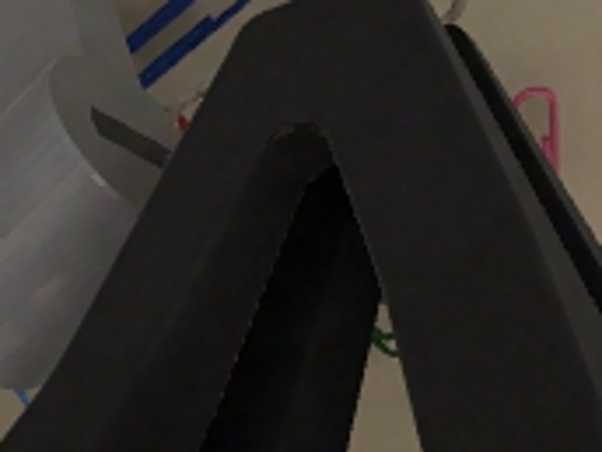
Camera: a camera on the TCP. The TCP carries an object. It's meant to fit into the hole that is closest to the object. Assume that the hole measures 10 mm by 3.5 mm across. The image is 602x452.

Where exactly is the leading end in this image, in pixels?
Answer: (173, 143)

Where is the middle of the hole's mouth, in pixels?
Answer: (136, 142)

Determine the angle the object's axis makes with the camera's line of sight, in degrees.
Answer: 68°

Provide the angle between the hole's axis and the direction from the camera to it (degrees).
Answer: 66°

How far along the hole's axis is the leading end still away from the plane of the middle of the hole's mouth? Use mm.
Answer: 1.5 mm

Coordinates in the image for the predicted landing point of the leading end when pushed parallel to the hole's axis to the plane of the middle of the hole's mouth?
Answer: (160, 155)

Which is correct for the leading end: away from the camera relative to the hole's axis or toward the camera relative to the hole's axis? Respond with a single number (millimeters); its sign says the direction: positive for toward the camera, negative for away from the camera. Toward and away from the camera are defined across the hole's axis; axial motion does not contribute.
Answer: -1.8

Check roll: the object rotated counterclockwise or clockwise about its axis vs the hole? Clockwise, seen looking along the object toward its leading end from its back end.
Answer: Clockwise

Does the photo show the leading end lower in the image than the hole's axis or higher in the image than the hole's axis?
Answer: Lower

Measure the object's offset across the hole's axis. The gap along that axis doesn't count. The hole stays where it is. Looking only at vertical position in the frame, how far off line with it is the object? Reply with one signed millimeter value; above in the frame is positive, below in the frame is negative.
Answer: -2.1 mm
